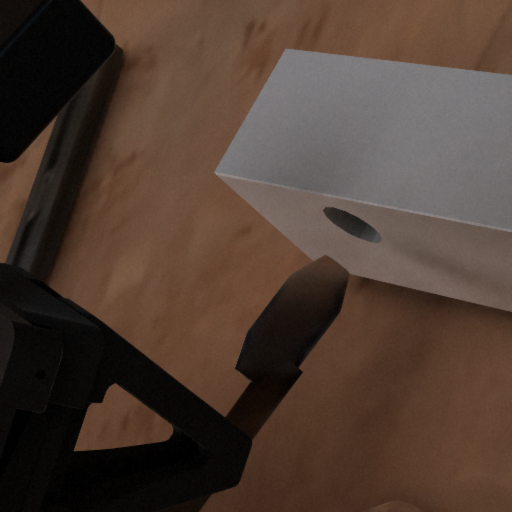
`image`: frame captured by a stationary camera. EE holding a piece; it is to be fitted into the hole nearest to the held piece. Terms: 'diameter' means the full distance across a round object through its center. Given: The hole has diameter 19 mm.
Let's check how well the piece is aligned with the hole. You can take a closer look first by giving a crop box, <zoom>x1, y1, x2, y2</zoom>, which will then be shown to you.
<zoom>170, 180, 480, 490</zoom>
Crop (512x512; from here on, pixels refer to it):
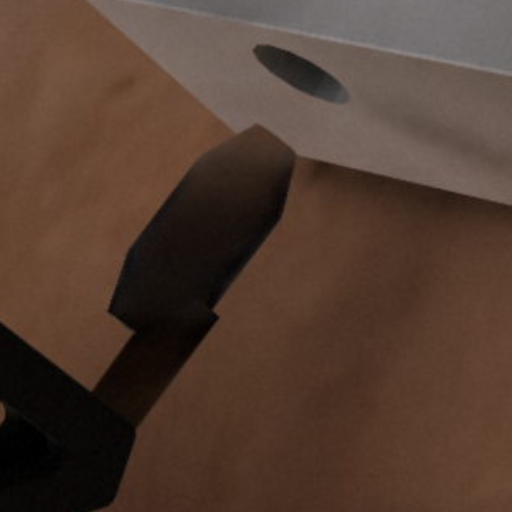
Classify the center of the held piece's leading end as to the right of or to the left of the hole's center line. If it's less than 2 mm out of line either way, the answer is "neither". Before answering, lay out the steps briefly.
Leading end at [276, 138], hole at [301, 74]
Gap along the axis ≈ 12.1 mm
Pushed straight in, it lands at [309, 79]
Its miss has a component of 9.0 px to the right
Scale that way ≈ 5.81 px/mm
Offset = 9.0 / 5.81 = 1.5 mm
Answer: neither
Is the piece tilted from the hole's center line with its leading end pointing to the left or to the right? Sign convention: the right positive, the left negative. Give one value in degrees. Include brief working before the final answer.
Leading end at [276, 138]
30 mm back along its center line: [172, 279]
If it were straight, that would be at [193, 288]
The difference has a component of 22.7 px to the left
At about 5.88 px/mm, that's 22.7 / 5.88 = 3.9 mm
Its rear end leans asin(3.9 / 30) = 7° that way, so its leading end points to the right
Answer: 7
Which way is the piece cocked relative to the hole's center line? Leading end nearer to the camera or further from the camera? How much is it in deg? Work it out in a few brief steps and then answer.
If it were straight, the piece would be seen about 75° from end-on
It's seen about 83° from end-on
Its rear end leans 83 - 75 = 8° further from the camera, so its leading end points nearer to the camera
Answer: 8 degrees nearer
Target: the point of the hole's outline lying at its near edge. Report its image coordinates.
[309, 60]
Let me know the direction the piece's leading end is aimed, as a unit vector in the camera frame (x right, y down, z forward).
[0.59, -0.80, 0.09]
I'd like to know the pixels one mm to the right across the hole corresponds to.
5.8
